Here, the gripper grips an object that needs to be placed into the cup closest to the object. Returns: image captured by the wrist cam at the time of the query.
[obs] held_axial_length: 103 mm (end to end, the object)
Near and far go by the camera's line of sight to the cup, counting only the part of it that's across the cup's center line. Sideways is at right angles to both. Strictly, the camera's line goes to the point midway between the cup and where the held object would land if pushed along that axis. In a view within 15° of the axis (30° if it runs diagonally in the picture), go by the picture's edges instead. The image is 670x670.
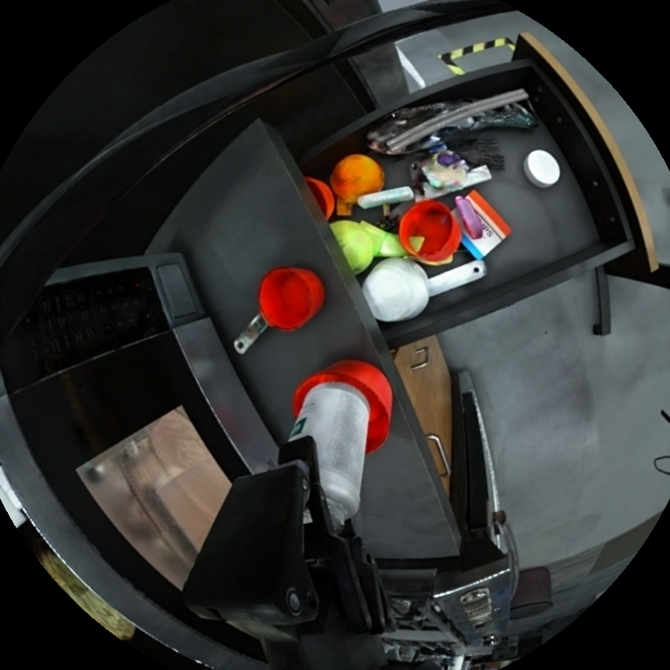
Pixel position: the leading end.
(337, 405)
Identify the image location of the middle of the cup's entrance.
(337, 418)
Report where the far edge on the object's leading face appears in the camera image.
(324, 423)
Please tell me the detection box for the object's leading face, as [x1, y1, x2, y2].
[307, 380, 368, 427]
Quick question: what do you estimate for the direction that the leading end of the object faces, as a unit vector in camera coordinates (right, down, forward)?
[0.17, -0.42, 0.89]
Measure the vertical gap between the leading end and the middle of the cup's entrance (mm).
12.5
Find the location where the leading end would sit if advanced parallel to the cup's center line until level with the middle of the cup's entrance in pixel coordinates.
(342, 398)
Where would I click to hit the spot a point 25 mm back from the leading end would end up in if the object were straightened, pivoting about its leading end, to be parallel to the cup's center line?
(324, 423)
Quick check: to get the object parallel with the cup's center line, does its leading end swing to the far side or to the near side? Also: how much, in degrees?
1° to the far side
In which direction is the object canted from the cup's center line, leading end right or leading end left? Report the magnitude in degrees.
14° left
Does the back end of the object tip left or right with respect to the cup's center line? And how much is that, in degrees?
14° right
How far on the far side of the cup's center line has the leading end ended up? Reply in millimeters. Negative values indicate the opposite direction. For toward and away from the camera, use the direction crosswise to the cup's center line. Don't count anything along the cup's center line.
-22.5
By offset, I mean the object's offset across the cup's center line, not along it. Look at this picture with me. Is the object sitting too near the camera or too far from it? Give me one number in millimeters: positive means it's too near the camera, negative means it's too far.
+22.5 mm
